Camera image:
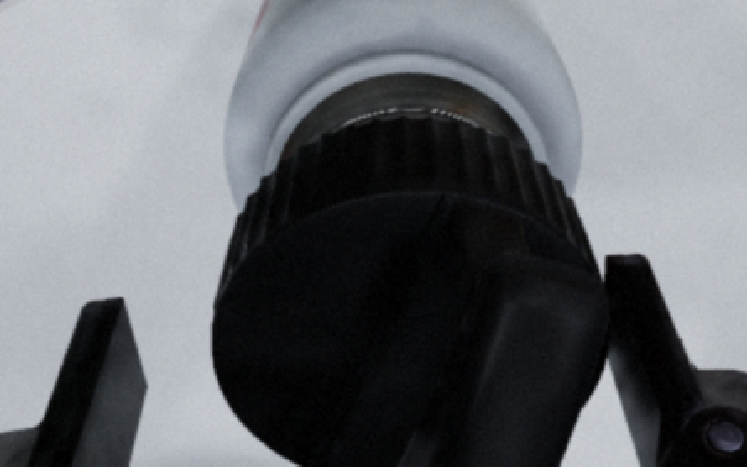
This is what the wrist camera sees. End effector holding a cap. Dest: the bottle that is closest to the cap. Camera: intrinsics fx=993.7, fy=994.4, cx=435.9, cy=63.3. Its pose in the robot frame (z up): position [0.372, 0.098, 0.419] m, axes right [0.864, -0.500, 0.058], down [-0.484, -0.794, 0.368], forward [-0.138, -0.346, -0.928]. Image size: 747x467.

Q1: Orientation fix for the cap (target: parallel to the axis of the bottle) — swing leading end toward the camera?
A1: no
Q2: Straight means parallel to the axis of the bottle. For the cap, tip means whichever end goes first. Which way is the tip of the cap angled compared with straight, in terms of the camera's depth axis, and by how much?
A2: Toward the camera, 6.9°
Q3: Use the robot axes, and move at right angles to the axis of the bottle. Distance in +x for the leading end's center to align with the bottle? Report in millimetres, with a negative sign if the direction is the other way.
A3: -3
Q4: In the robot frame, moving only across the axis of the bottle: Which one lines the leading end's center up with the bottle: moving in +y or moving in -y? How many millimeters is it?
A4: -y, 6 mm
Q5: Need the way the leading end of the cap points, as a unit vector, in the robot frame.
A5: [0.06, 0.11, -0.99]
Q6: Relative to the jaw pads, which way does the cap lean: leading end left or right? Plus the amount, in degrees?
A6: right, 0.3°
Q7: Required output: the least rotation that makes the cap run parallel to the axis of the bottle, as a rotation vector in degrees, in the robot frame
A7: [-6, 3, 0]
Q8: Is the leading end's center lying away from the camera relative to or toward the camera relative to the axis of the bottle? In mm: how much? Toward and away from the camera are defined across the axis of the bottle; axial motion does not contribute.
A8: toward, 6 mm
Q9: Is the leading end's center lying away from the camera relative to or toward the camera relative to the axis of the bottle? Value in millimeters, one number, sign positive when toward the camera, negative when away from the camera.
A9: +6
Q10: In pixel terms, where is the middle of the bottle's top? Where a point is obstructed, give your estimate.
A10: x=409, y=226
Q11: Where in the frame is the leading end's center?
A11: x=408, y=266
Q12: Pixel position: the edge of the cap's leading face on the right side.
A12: x=585, y=254
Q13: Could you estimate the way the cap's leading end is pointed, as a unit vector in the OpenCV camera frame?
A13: [-0.06, -0.48, 0.88]
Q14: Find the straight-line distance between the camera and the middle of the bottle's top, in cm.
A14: 22.0 cm
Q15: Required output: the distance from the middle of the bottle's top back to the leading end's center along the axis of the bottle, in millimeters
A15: 25 mm
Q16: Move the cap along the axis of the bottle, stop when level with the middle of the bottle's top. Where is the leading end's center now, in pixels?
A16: x=405, y=200
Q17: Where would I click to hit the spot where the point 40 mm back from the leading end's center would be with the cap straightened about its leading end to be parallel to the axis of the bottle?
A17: x=417, y=410
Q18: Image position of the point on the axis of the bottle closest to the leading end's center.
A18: x=413, y=294
